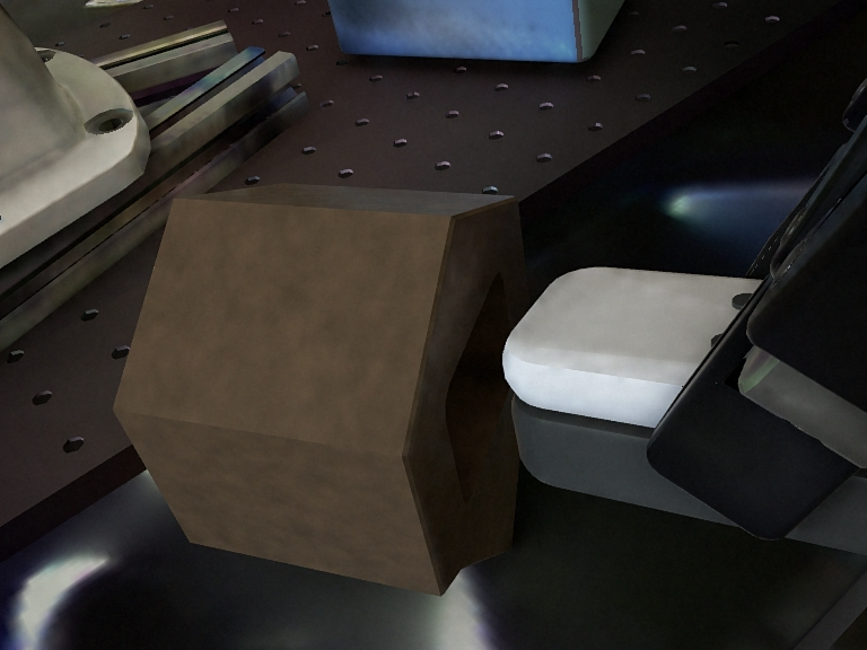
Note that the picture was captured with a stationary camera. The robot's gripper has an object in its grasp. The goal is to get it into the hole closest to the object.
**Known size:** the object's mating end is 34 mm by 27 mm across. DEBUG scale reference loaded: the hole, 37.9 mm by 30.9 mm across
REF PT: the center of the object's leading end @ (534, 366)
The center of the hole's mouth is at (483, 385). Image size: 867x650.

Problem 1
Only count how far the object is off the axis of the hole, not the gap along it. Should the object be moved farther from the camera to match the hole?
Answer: Yes
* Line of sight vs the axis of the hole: 74°
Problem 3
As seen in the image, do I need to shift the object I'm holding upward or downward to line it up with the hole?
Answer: downward
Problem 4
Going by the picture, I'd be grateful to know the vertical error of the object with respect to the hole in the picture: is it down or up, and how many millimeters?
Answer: Up, 4.7 mm
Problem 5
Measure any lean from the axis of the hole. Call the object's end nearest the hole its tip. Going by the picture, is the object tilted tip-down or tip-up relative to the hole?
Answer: tip-up
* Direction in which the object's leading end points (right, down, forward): [-0.85, -0.11, 0.51]
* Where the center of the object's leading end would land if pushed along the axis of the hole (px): (472, 358)
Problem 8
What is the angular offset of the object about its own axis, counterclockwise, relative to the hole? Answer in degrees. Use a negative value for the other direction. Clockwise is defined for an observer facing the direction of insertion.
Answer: -9
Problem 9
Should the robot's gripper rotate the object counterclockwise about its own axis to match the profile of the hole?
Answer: Yes
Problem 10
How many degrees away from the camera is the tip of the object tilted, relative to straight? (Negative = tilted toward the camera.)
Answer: 11°
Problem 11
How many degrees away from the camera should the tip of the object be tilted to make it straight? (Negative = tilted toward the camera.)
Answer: -11°
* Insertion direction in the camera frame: [-0.94, -0.10, 0.33]
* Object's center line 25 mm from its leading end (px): (671, 386)
